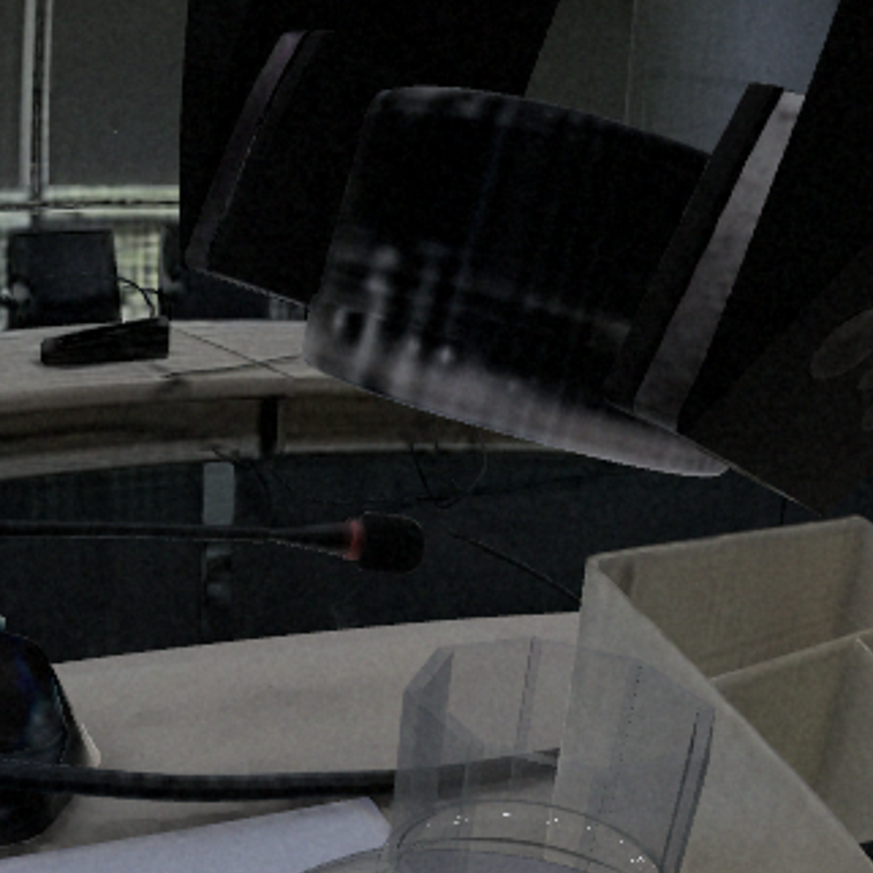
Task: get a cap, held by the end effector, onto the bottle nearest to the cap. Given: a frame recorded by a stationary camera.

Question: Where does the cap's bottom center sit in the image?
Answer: (516, 403)

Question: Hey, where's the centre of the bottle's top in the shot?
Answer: (565, 697)

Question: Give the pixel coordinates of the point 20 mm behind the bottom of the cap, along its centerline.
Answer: (585, 143)

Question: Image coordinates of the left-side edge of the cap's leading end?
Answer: (305, 351)

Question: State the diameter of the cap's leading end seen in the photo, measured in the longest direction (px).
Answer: 443 px

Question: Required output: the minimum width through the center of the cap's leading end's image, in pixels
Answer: 56 px

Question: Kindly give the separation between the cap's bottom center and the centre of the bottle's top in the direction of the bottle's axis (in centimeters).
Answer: 2.33 cm

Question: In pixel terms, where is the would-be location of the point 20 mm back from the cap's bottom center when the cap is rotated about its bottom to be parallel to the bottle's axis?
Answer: (543, 134)

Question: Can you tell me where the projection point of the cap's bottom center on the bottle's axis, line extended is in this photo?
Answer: (608, 414)

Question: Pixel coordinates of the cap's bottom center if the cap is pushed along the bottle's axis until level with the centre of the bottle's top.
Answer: (481, 691)

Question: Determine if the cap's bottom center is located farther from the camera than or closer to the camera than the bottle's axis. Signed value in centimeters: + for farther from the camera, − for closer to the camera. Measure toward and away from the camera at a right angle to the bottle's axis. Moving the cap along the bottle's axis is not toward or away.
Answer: -0.15

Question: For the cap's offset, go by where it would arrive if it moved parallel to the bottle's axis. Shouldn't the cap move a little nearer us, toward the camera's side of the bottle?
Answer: No

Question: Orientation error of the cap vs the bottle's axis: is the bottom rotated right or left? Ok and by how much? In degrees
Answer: left, 8°

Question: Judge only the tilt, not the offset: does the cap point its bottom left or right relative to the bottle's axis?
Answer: left
